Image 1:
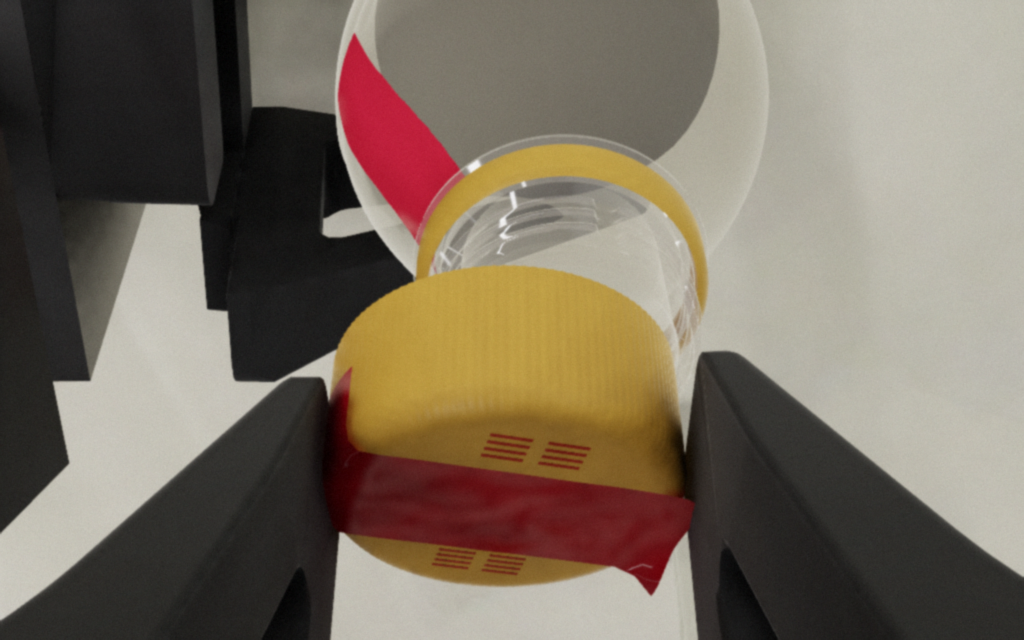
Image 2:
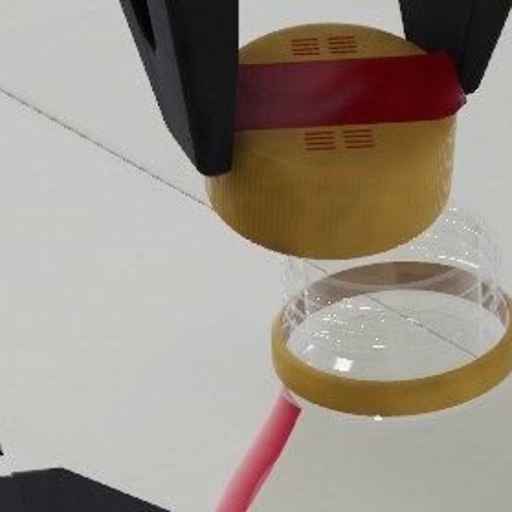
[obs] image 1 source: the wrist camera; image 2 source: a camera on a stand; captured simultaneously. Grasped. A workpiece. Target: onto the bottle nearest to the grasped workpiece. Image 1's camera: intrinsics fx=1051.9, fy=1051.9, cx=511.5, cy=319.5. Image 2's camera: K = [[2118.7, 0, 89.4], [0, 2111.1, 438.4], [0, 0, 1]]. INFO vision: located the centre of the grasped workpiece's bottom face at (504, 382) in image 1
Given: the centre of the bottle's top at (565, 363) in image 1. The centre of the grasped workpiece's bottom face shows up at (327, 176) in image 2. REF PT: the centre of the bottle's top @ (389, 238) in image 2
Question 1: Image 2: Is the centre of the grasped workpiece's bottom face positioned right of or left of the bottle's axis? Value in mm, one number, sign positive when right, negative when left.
-6.8
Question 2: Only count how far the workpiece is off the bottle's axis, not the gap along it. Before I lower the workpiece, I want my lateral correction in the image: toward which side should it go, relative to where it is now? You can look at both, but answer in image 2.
The right.
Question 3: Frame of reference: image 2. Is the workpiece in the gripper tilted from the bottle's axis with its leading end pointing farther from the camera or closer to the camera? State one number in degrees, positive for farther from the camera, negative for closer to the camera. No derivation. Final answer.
+13
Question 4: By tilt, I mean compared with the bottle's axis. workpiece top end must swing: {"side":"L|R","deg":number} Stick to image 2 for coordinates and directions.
{"side":"L","deg":6}
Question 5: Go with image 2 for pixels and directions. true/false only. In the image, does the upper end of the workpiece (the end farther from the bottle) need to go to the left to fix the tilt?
true
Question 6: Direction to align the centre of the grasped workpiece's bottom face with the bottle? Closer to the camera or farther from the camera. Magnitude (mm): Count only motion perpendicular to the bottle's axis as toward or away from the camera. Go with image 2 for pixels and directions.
Closer, 2.1 mm
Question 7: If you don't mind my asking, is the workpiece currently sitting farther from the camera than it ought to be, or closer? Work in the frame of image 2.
farther
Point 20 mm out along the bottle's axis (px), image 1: (572, 516)
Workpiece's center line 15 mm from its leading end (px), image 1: (505, 534)
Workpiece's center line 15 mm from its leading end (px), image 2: (332, 77)
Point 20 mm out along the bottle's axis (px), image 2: (379, 89)
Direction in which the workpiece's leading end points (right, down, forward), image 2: [0.05, 0.67, 0.74]
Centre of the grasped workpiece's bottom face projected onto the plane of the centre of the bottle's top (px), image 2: (332, 234)
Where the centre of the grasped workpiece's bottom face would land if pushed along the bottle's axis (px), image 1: (505, 327)
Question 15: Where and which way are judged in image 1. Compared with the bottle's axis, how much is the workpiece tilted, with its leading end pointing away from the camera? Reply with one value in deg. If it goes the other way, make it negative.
-14
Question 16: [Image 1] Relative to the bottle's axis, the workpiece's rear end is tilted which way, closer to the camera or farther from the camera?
Farther
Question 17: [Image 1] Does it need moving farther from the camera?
Yes.
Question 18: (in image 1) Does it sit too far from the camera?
No.
